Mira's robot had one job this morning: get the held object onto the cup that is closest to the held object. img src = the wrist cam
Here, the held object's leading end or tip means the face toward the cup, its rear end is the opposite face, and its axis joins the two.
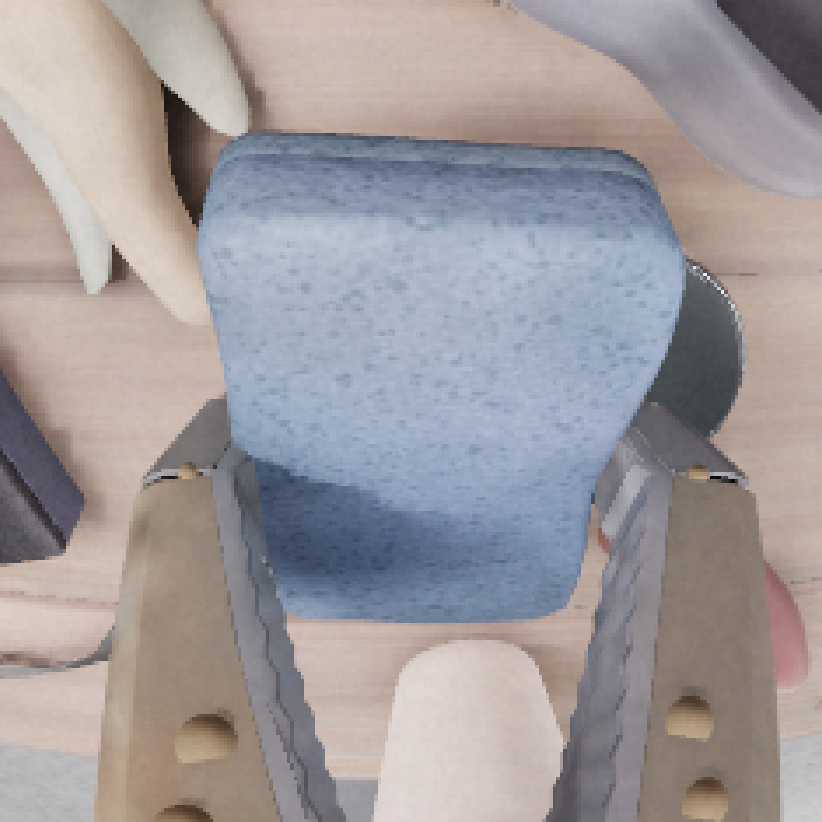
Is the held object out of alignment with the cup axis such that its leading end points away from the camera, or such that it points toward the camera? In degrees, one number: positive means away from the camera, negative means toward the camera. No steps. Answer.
-14
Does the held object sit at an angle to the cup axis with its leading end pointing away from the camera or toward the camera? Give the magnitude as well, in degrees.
toward, 14 degrees
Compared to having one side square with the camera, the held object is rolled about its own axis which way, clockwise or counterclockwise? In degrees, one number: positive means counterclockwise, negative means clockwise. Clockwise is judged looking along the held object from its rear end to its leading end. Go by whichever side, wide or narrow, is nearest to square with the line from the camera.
-3
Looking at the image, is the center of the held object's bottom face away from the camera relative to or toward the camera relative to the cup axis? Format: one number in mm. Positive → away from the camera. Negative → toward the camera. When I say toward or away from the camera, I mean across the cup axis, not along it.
-19
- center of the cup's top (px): (597, 389)
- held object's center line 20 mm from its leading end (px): (431, 493)
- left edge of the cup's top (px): (440, 426)
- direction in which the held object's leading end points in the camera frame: [0.01, -0.65, 0.76]
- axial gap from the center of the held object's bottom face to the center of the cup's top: 16 mm
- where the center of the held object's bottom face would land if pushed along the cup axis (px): (425, 350)
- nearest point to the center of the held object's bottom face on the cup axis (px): (615, 438)
